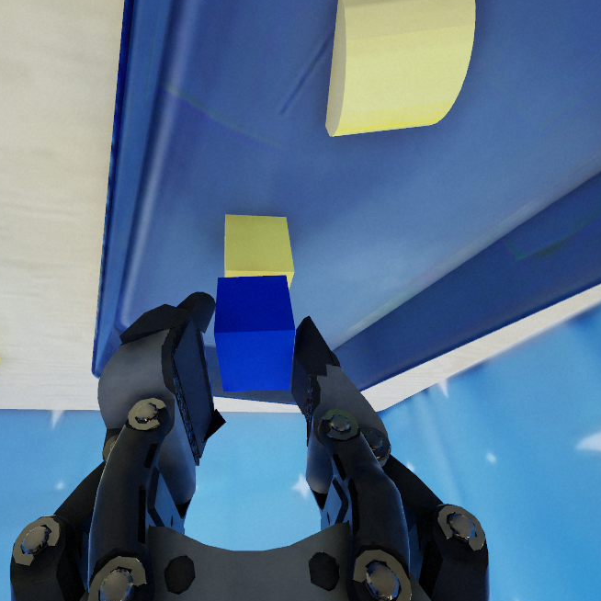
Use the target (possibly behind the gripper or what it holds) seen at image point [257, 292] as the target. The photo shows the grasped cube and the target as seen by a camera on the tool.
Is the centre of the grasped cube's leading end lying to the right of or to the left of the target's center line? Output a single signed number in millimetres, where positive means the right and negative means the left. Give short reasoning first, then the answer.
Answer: Leading end at [253, 309], target at [257, 292]
Gap along the axis ≈ 6.6 mm
Pushed straight on, it lands at [252, 296]
Its miss has a component of 4.9 px to the left
Scale that way ≈ 2.27 px/mm
Offset = 4.9 / 2.27 = 2.2 mm
Final answer: -2.2
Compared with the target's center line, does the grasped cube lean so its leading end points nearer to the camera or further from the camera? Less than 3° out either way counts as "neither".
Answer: Further
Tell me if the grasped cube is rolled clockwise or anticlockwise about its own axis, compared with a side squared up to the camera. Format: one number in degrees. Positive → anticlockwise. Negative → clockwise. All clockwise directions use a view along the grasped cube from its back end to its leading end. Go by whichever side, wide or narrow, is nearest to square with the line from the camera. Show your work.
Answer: Across its leading end, its midline runs from [222, 310] to [284, 307]
Square to the camera, that would run from [222, 310] to [284, 307]
So it's rolled about 0°
Final answer: 0
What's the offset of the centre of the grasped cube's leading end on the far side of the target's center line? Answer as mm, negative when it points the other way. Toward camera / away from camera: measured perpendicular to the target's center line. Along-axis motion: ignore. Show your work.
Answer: Leading end at [253, 309], target at [257, 292]
Gap along the axis ≈ 6.6 mm
Pushed straight on, it lands at [252, 296]
Its miss has a component of 4.0 px further from the camera
Scale that way ≈ 1.32 px/mm
Offset = 4.0 / 1.32 = 3.0 mm
Final answer: 3.0
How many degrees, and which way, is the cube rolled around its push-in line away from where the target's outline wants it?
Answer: 6° counterclockwise.
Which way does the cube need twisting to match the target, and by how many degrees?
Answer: Clockwise, 6°
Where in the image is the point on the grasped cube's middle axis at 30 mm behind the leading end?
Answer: [255, 364]
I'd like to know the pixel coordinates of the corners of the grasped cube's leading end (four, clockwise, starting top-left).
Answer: [217, 277], [286, 274], [282, 335], [225, 337]
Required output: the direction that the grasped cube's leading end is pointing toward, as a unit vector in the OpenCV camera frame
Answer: [-0.03, -0.72, 0.69]
